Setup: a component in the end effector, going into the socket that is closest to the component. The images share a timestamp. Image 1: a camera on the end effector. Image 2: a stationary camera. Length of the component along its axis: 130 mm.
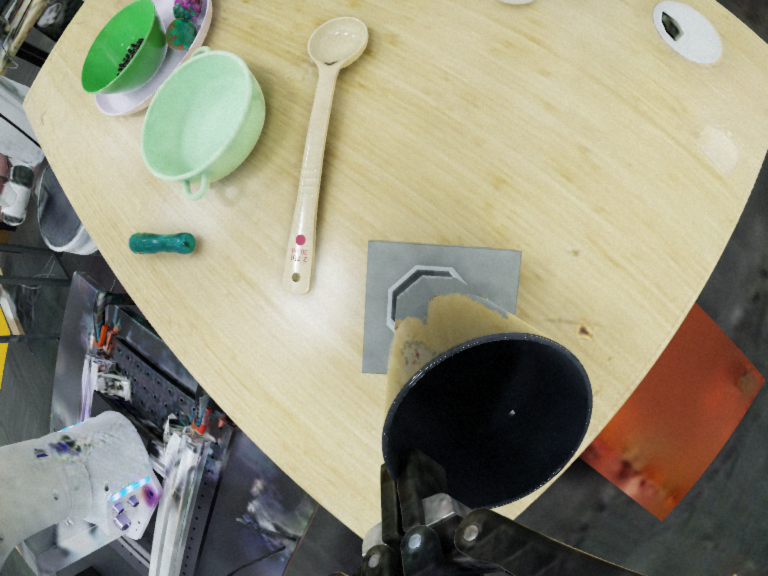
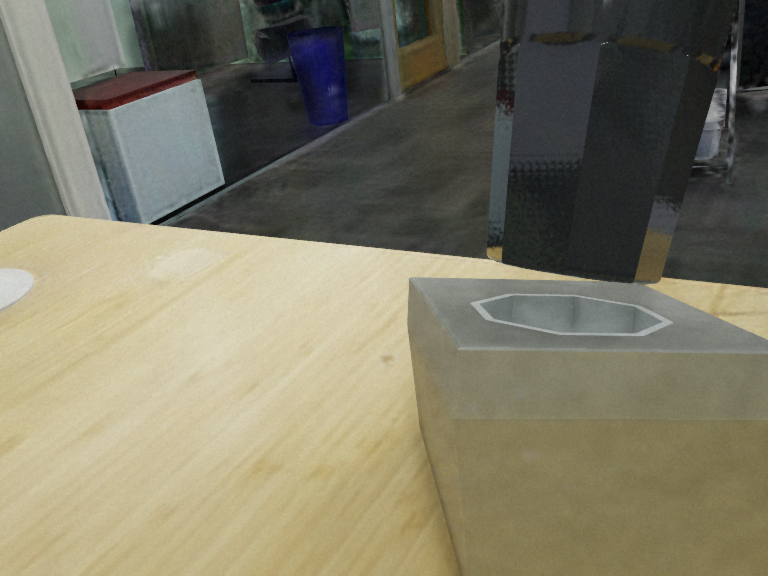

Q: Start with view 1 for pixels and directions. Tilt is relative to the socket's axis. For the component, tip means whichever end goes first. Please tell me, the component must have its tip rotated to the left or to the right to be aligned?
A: To the right.
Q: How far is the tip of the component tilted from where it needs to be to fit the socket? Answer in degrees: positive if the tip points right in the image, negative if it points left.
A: -3°
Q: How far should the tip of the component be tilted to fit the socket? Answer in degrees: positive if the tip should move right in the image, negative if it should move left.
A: +3°
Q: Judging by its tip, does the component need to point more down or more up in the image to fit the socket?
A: down
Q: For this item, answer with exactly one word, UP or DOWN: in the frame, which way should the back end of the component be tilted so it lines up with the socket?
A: UP
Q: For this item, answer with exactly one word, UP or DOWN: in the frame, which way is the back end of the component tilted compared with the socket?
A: DOWN
